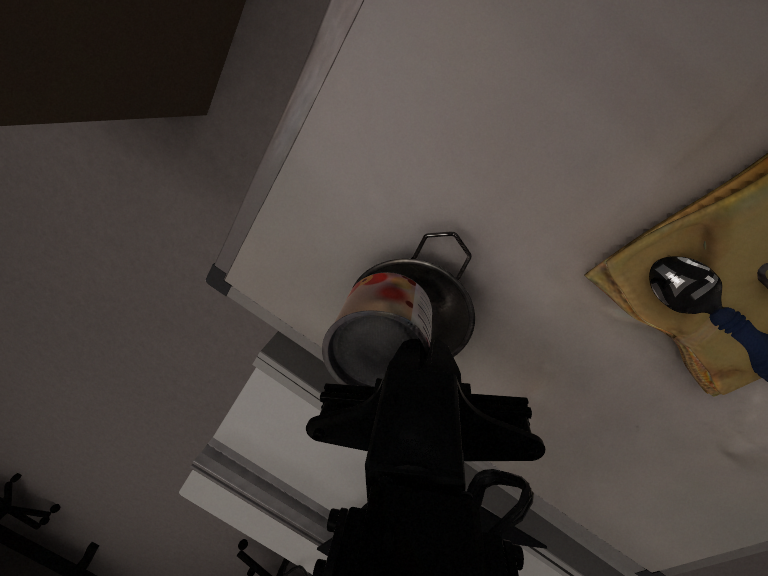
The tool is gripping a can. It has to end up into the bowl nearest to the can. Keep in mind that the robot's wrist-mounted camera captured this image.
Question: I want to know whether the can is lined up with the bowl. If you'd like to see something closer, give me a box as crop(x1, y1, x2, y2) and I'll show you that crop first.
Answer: crop(230, 140, 530, 440)
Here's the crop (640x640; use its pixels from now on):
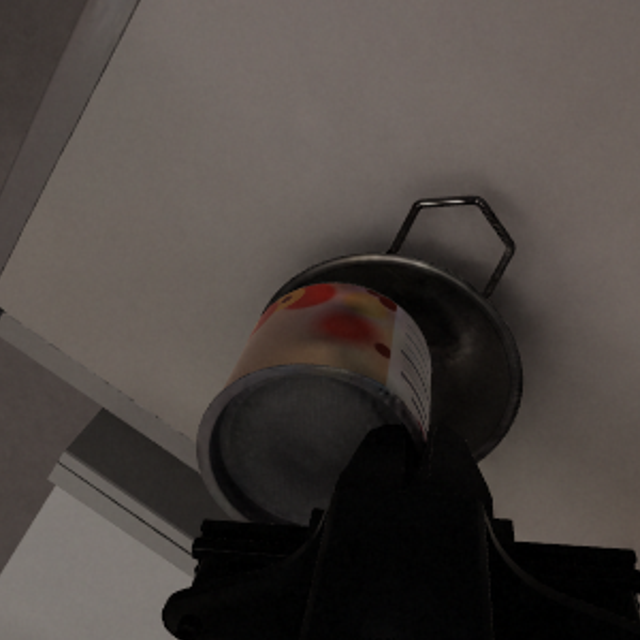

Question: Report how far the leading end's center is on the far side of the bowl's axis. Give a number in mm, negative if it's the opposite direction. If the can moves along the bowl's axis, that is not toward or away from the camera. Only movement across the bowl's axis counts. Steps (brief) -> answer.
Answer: Leading end at (338, 365), bowl at (381, 380)
Gap along the axis ≈ 10.0 mm
Pushed straight in, it lands at (344, 350)
Its miss has a component of 17.5 px to the near side
Scale that way ≈ 2.33 px/mm
Offset = 17.5 / 2.33 = 7.5 mm
=> -7.5

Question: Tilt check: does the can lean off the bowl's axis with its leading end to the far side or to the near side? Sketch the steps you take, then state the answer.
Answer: Leading end at (338, 365)
50 mm back along its center line: (315, 454)
If it were straight, that would be at (305, 455)
The difference has a component of 3.7 px to the near side
At about 2.67 px/mm, that's 3.7 / 2.67 = 1.4 mm
Its tail end leans asin(1.4 / 50) = 2° that way, so its leading end points to the far side
=> far side

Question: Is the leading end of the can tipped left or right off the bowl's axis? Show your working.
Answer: Leading end at (338, 365)
50 mm back along its center line: (315, 454)
If it were straight, that would be at (305, 455)
The difference has a component of 9.1 px right
At about 3.47 px/mm, that's 9.1 / 3.47 = 2.6 mm
Its tail end leans asin(2.6 / 50) = 3° that way, so its leading end points left
=> left
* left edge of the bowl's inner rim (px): (261, 342)
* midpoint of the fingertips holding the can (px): (415, 458)
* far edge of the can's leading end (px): (318, 435)
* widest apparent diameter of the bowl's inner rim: 251 px
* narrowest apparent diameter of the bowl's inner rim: 208 px
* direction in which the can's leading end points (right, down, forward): [0.15, -0.46, 0.88]
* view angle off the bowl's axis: 34°
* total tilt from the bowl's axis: 3°
